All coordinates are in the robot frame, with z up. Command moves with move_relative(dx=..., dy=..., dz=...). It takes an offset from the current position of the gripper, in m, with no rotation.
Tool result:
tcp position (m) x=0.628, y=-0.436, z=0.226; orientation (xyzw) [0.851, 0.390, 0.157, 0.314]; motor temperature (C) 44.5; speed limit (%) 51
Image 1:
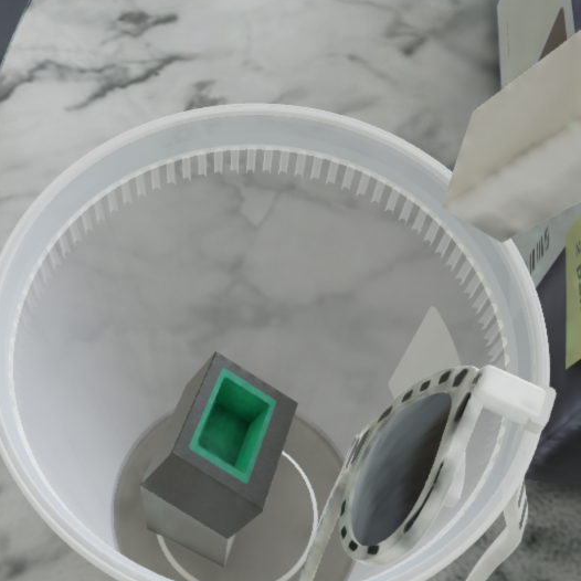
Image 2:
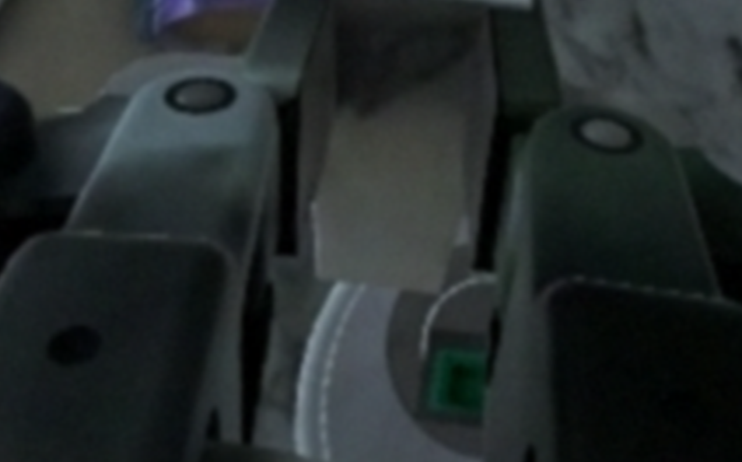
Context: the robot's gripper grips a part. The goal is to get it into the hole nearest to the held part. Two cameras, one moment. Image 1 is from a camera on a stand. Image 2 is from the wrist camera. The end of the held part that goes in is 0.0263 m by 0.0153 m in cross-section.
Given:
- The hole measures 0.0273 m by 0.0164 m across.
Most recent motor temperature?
44.5 C

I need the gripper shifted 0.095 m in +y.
move_relative(dx=0.000, dy=0.095, dz=0.000)
